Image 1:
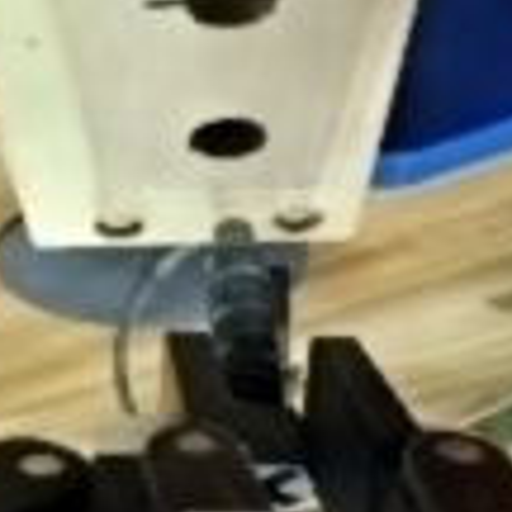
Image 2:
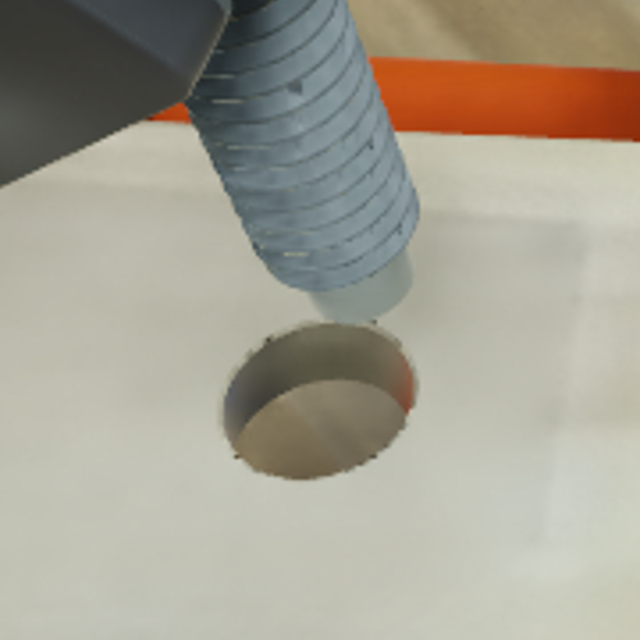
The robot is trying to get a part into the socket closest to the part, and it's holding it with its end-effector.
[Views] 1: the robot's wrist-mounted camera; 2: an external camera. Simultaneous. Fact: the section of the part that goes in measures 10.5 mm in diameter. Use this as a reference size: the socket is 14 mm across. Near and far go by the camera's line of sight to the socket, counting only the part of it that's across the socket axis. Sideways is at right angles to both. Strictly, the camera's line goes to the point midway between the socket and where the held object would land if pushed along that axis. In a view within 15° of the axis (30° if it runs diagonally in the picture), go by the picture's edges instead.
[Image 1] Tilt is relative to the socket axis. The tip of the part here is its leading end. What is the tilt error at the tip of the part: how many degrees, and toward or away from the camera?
12° away from the camera
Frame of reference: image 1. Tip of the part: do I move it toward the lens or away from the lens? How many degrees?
Toward the lens, 12°
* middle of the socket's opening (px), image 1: [228, 140]
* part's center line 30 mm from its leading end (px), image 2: [256, 29]
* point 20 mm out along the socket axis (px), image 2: [313, 267]
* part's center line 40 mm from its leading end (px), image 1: [251, 424]
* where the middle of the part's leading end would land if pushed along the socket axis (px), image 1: [229, 149]
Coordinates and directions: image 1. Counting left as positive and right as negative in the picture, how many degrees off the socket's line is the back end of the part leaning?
-3°
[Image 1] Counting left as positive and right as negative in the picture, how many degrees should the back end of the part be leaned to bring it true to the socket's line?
3°
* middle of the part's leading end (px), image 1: [232, 230]
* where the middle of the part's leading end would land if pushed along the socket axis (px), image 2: [366, 392]
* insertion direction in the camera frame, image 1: [0.05, -0.92, 0.40]
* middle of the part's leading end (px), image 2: [364, 285]
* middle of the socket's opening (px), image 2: [320, 396]
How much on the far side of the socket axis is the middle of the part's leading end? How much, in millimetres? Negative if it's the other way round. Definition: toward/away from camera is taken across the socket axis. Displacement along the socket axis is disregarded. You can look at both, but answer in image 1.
3
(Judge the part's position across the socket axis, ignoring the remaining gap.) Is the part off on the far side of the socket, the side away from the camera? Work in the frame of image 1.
Yes
